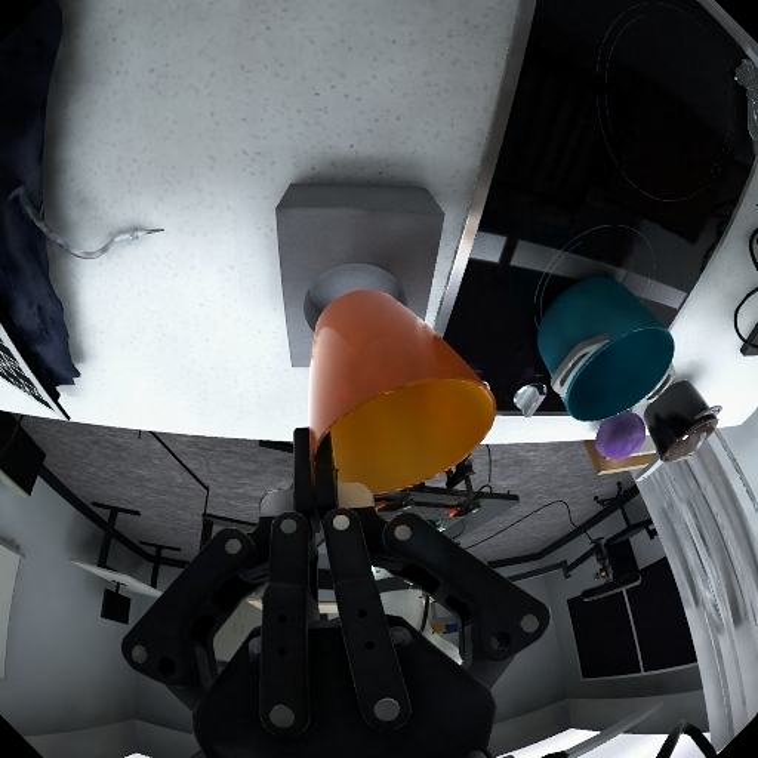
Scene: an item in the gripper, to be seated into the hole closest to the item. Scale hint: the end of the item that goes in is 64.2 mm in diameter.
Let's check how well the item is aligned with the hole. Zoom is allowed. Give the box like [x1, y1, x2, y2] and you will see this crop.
[260, 170, 610, 520]
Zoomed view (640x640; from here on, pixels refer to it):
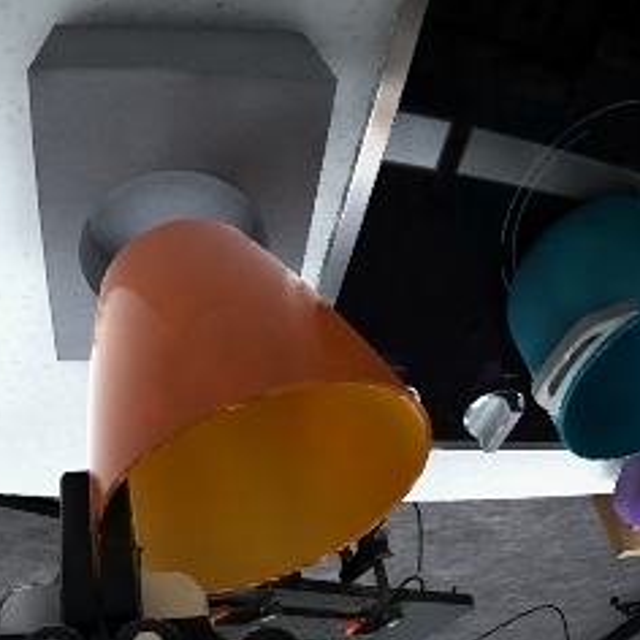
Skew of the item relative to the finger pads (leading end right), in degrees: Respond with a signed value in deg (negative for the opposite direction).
-8
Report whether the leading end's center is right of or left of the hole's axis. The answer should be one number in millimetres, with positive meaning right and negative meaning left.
2.1
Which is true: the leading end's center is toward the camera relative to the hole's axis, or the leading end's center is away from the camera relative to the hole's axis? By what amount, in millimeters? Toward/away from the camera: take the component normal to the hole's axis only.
Toward, 8.4 mm
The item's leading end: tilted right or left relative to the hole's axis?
Left
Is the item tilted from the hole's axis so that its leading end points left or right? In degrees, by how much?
Left, 13°
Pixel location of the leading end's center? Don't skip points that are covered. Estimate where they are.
x=182, y=288
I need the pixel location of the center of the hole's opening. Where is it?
x=174, y=255
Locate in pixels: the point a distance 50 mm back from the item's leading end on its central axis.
x=233, y=411
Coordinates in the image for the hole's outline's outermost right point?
x=269, y=251
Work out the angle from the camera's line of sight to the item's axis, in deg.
40°
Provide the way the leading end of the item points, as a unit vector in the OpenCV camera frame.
[-0.29, -0.70, 0.65]
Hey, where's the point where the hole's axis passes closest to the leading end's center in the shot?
x=176, y=310
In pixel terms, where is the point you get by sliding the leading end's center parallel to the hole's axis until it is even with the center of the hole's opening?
x=179, y=234
